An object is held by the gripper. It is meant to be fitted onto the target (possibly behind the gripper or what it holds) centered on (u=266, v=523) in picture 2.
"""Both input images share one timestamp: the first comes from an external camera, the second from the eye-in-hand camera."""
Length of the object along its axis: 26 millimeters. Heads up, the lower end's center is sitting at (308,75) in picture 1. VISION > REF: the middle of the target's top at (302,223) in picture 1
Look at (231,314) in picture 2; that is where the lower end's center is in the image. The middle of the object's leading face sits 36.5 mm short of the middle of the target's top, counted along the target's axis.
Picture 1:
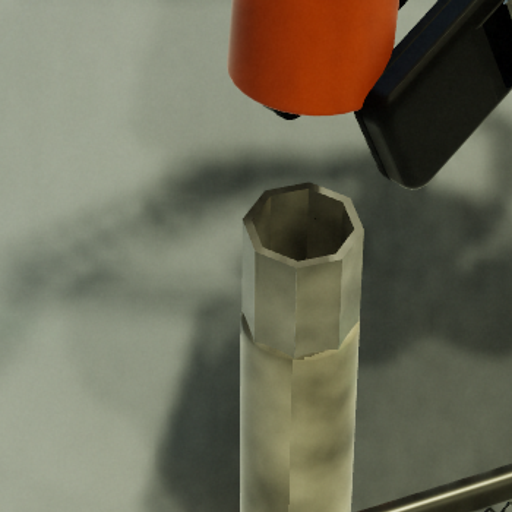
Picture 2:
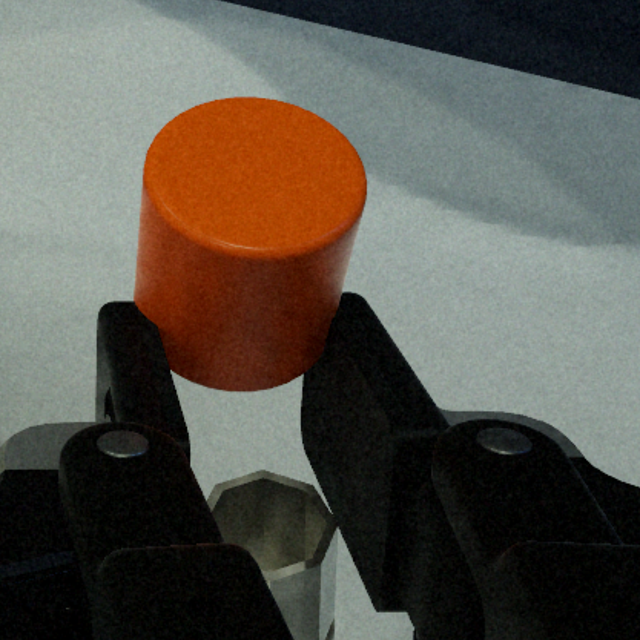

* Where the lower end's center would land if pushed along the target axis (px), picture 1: (303,245)
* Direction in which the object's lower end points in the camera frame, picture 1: [-0.11, 0.81, 0.58]
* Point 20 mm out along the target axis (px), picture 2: (264,423)
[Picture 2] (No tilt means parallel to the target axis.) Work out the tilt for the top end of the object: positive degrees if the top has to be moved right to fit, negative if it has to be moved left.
-7°
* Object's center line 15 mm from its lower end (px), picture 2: (244,236)
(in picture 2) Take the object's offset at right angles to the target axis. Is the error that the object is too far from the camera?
Yes
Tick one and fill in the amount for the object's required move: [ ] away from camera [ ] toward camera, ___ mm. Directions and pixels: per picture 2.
Toward camera, 3 mm
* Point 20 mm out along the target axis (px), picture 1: (305,133)
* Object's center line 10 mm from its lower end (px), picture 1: (313,17)
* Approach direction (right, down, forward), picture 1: [-0.05, 0.67, 0.74]
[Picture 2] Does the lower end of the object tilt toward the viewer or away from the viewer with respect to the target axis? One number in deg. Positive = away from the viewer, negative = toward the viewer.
10
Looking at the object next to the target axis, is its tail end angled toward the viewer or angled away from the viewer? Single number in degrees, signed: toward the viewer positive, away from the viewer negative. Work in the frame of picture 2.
10
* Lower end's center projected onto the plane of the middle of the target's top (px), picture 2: (238,506)
